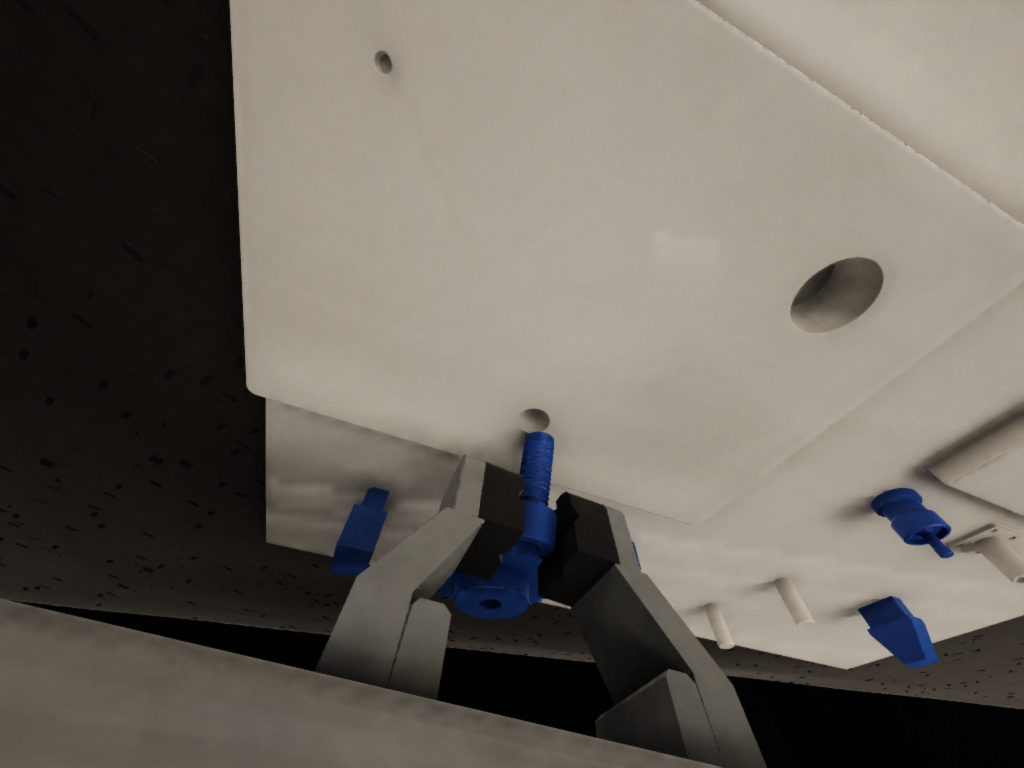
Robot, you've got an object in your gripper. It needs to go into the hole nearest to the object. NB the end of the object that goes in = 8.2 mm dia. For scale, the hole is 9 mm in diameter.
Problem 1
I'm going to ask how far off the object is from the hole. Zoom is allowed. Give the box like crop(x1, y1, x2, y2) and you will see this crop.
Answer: crop(430, 380, 600, 550)
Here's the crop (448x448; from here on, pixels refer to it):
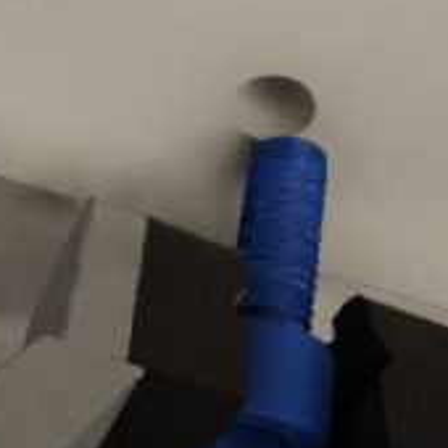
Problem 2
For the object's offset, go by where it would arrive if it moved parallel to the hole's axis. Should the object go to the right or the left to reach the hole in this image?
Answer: The left
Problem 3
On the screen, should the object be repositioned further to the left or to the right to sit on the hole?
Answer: It should be repositioned further to the left.
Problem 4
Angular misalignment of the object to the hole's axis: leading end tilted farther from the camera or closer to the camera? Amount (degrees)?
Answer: 11 degrees closer
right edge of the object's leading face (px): x=329, y=162
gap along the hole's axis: 3.7 mm
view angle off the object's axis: 57 degrees
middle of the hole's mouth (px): x=271, y=109
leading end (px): x=289, y=158
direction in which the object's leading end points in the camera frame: [0.17, -0.74, 0.65]
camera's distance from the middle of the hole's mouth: 9.9 cm
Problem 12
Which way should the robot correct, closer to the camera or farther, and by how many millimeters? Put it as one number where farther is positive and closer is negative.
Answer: -3.6 mm
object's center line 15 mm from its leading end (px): x=271, y=292
